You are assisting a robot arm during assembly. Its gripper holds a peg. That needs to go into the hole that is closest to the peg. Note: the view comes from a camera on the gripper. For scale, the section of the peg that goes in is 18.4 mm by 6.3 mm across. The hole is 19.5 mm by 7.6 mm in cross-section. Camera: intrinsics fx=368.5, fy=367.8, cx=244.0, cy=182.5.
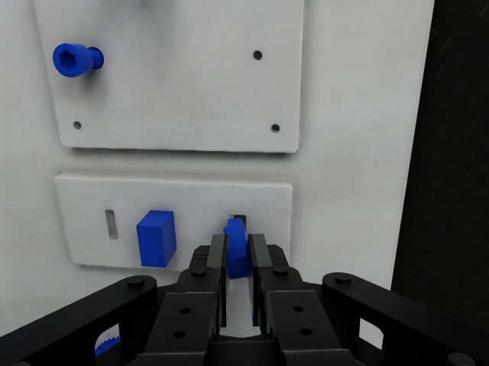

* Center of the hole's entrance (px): (238, 233)
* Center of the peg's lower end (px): (237, 235)
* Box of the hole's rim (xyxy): [229, 214, 246, 251]
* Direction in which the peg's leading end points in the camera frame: [-0.03, -0.37, 0.93]
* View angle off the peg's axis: 29.6°
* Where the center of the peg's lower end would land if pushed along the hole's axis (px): (238, 233)
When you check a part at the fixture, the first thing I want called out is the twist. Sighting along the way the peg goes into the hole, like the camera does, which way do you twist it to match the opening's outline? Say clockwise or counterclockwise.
clockwise
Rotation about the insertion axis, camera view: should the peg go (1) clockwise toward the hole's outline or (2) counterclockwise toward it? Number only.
1
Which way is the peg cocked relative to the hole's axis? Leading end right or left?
Left
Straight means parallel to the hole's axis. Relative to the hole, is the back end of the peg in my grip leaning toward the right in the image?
Yes
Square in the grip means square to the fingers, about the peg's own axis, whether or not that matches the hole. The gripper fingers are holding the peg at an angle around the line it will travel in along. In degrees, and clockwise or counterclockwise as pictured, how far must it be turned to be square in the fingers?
9.6 degrees, clockwise
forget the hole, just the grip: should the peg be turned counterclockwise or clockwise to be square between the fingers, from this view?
clockwise
